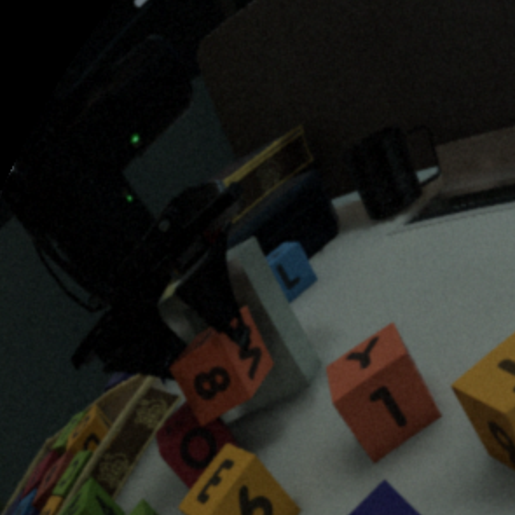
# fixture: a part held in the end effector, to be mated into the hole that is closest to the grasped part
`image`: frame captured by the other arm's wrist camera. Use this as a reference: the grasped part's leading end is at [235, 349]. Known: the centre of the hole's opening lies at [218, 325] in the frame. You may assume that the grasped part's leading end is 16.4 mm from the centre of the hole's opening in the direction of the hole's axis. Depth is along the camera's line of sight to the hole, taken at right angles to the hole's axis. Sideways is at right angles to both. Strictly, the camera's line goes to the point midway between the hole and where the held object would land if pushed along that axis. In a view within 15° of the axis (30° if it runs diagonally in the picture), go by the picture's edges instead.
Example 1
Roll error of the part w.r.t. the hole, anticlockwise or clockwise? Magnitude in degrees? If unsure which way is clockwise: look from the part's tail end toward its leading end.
0 degrees
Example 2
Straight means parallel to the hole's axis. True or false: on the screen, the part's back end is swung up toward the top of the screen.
True
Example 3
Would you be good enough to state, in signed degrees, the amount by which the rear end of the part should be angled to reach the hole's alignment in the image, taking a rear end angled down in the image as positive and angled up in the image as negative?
+4°
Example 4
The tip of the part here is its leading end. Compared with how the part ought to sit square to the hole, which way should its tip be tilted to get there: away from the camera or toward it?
Toward it
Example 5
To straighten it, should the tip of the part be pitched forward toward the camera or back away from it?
The tip should be pitched forward toward the camera.
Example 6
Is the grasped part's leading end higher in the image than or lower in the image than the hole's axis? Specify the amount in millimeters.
22.2 mm lower
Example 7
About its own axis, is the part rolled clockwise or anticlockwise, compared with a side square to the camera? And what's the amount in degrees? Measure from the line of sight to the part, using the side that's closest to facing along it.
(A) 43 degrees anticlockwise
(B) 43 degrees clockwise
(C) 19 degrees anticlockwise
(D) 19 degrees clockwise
D
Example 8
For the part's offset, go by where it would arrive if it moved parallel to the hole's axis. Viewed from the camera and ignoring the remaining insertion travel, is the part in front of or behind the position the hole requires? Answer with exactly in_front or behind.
in_front
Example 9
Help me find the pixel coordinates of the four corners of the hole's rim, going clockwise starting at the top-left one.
[182, 311], [226, 286], [256, 339], [213, 362]
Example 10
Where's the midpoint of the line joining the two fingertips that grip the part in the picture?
[226, 363]
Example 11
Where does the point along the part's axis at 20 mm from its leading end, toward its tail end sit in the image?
[225, 362]
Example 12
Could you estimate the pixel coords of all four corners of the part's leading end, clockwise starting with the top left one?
[197, 335], [246, 305], [274, 363], [226, 390]
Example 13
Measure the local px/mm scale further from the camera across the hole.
1.0
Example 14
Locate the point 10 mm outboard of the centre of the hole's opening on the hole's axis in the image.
[213, 333]
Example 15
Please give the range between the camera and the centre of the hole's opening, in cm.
55.6 cm
